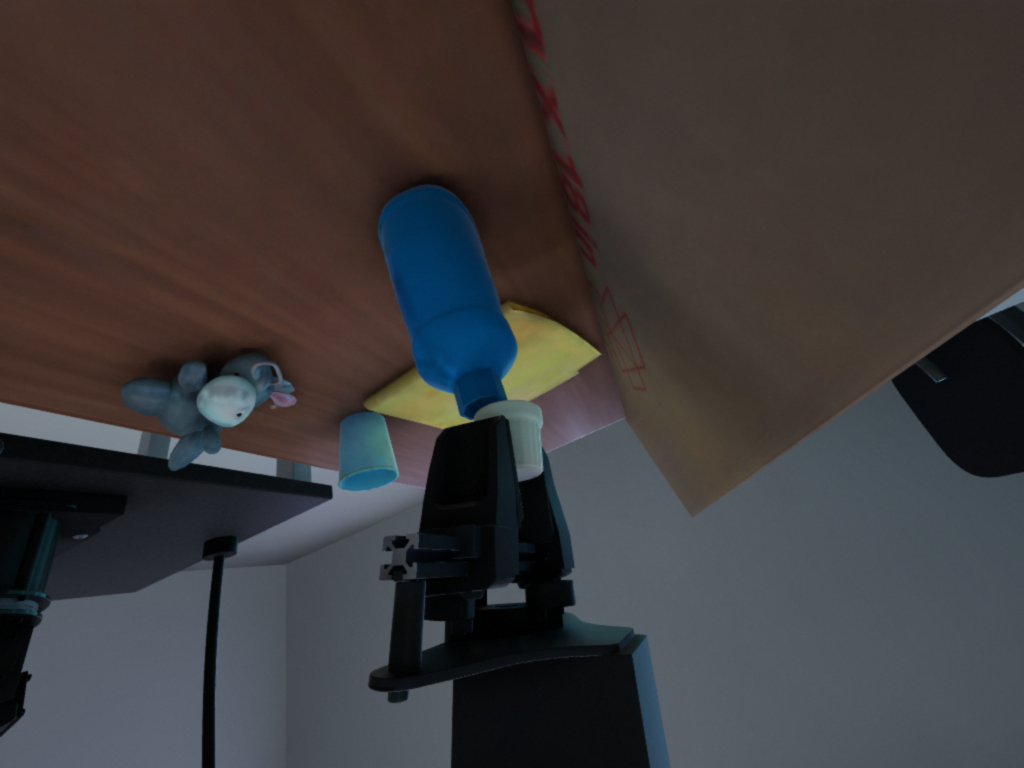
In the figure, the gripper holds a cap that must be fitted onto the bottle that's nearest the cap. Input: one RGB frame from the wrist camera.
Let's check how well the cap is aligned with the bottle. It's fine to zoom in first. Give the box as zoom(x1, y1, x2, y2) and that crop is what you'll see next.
zoom(430, 320, 580, 470)
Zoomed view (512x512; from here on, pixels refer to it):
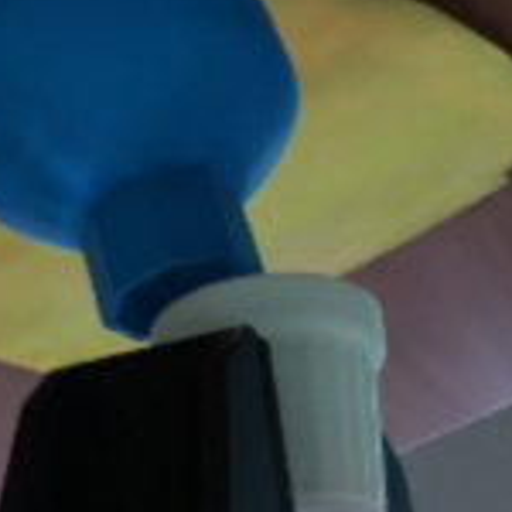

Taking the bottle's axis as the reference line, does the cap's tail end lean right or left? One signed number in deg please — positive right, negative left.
-11

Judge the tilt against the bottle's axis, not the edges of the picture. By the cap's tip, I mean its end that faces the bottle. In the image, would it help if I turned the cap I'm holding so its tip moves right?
No

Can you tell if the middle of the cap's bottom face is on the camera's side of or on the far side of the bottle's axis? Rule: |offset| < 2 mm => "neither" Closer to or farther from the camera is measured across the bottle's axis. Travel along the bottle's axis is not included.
camera's side

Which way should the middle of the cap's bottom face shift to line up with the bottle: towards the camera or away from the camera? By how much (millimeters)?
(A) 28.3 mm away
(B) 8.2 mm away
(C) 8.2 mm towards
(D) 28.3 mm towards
B

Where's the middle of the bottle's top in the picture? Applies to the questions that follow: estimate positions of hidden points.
[184, 299]

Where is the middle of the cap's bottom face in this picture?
[264, 321]

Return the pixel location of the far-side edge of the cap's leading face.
[276, 364]

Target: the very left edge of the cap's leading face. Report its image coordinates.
[150, 337]

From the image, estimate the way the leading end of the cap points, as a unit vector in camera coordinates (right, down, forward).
[-0.11, -0.87, 0.49]
